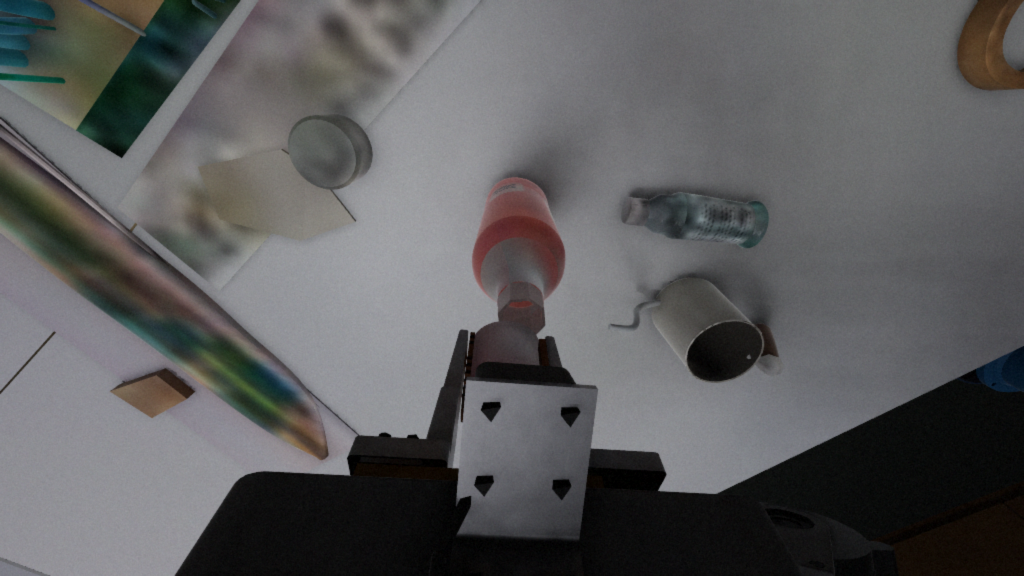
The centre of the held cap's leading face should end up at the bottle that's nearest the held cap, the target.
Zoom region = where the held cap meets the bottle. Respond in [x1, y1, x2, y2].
[450, 280, 580, 410]
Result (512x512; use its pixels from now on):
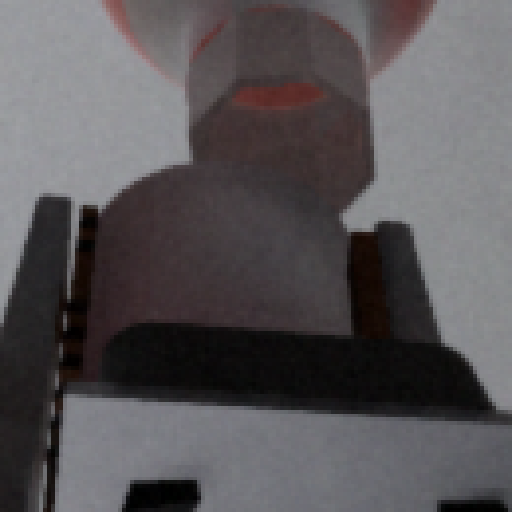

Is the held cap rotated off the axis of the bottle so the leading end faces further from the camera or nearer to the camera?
nearer

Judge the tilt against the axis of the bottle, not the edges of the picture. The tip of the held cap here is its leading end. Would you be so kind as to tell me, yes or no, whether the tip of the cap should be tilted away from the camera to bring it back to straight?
Yes

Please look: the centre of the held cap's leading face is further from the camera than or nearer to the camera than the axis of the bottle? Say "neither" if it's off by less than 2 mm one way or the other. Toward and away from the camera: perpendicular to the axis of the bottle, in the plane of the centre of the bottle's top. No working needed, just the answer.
further

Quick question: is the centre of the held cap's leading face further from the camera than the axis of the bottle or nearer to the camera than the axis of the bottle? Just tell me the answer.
further

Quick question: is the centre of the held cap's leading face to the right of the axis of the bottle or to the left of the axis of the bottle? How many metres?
0.0081 m left

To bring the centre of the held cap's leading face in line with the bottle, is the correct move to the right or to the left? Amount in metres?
0.0081 m right

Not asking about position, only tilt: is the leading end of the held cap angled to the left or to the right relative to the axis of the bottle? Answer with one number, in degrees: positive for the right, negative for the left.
0

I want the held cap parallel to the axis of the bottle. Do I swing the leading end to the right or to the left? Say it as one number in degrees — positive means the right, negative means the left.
0
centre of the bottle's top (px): x=282, y=155
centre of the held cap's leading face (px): x=218, y=265
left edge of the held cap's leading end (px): x=83, y=269
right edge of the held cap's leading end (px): x=353, y=262
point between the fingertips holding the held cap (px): x=218, y=264
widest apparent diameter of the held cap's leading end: 269 px
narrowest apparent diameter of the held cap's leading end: 199 px
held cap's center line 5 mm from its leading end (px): x=218, y=296
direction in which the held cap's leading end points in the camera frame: [-0.01, -0.56, 0.83]
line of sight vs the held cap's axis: 43°
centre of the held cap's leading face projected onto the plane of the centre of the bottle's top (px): x=219, y=195
